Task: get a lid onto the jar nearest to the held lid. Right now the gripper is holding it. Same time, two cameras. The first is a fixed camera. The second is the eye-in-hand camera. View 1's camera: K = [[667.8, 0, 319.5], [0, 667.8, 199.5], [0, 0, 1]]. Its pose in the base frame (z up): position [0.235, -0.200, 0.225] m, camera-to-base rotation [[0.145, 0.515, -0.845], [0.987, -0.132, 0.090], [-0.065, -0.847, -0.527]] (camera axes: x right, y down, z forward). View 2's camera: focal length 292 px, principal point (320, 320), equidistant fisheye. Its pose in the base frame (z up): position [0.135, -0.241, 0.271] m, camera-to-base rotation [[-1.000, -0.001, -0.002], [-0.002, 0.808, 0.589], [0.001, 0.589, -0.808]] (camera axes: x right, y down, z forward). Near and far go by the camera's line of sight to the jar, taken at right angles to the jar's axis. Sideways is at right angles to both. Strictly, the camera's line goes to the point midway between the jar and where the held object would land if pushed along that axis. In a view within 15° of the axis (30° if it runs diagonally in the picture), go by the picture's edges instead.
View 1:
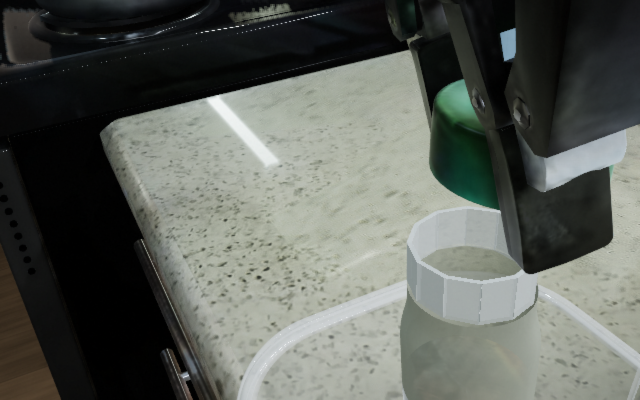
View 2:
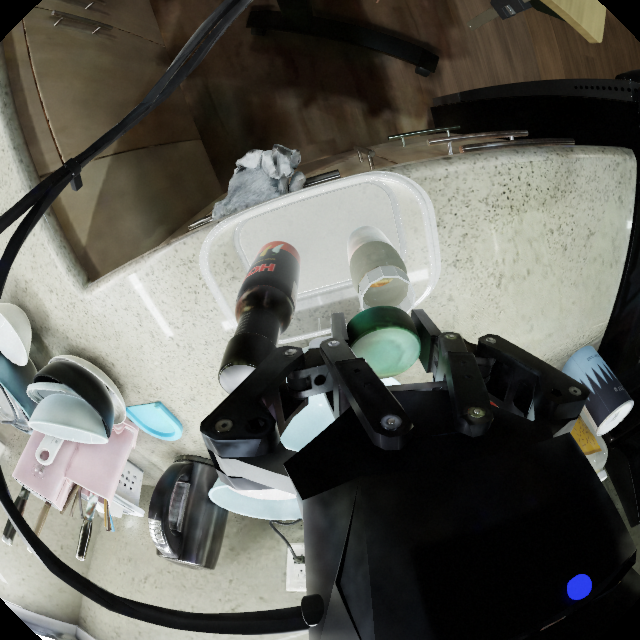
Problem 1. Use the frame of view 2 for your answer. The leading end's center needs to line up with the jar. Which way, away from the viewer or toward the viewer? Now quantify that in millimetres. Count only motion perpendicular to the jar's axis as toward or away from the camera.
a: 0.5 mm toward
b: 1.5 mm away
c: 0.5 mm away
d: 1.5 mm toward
d
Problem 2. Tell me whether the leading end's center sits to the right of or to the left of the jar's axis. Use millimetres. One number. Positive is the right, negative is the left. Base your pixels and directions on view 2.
-11.6
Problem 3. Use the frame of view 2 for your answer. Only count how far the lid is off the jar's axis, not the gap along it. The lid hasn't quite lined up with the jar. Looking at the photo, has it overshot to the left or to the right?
It has overshot to the left.
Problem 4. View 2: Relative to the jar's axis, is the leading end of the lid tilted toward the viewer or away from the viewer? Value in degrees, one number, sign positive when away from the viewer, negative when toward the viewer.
-3
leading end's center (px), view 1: (516, 172)
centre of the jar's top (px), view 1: (473, 241)
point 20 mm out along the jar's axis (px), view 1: (478, 179)
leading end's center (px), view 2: (378, 334)
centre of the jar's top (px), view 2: (388, 300)
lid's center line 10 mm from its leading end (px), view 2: (381, 346)
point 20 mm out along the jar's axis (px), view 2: (395, 318)
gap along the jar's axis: 27.2 mm
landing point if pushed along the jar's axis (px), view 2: (372, 307)
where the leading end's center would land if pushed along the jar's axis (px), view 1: (507, 260)
